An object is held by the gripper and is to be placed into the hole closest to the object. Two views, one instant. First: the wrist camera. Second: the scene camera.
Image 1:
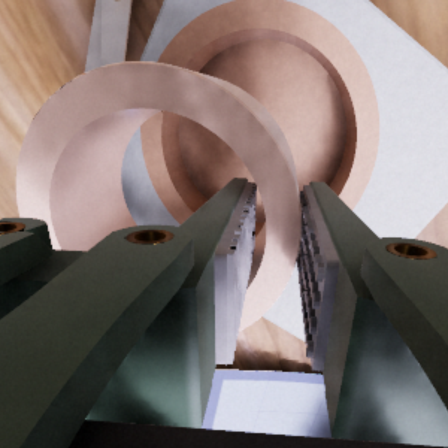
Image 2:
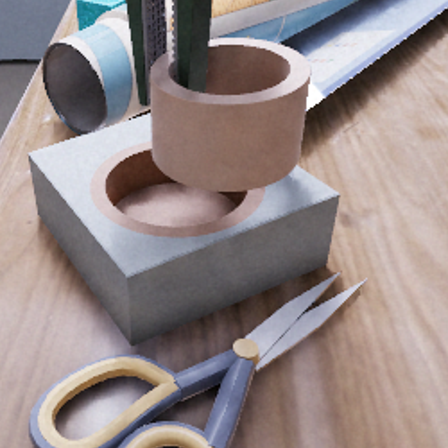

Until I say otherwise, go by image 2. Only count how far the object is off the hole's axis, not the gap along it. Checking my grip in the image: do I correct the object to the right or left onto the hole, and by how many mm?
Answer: Left, 26 mm
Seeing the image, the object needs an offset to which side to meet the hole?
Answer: The left
